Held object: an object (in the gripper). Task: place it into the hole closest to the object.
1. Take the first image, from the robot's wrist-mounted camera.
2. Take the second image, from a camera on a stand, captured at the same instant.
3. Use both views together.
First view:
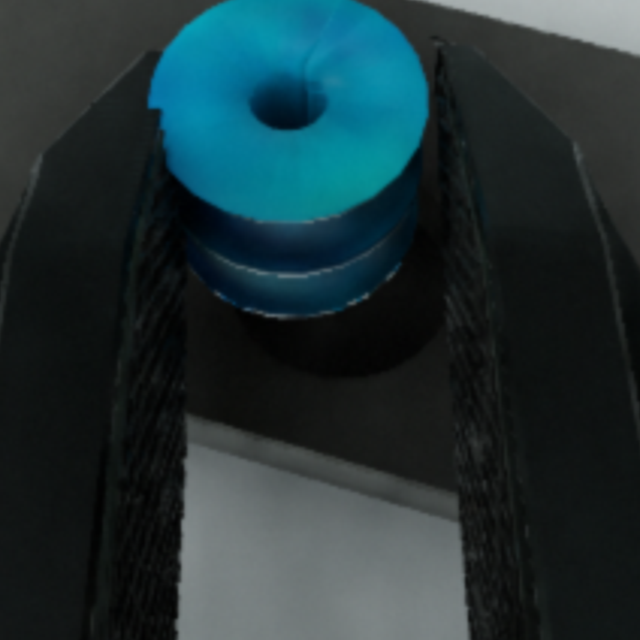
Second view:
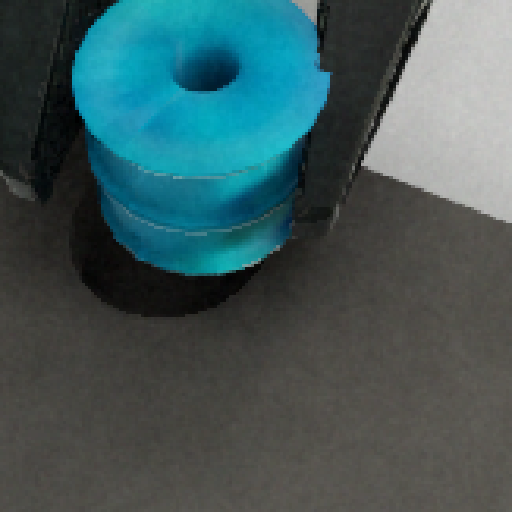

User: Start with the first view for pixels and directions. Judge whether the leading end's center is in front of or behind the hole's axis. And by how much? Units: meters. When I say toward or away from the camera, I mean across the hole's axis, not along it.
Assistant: 0.002 m behind

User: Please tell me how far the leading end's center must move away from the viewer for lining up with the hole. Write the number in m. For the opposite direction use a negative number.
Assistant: -0.002

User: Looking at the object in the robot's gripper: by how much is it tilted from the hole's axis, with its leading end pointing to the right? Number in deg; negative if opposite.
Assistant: 0.0

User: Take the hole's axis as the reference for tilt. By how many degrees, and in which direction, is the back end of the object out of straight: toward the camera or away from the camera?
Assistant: 8.3°, away from the camera

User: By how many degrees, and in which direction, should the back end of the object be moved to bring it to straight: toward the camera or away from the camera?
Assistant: 8.3°, toward the camera
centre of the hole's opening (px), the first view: (342, 262)
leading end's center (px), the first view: (295, 204)
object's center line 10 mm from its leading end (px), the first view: (291, 141)
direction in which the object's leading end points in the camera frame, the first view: [0.00, 0.57, 0.82]
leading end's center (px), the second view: (208, 172)
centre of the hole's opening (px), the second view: (173, 223)
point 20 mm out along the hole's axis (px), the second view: (169, 87)
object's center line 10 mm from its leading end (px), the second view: (205, 109)
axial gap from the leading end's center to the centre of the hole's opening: 0.011 m
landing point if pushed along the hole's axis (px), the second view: (207, 240)
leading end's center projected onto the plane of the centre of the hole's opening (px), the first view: (299, 247)

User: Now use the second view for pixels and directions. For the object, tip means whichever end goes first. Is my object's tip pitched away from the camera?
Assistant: Yes.
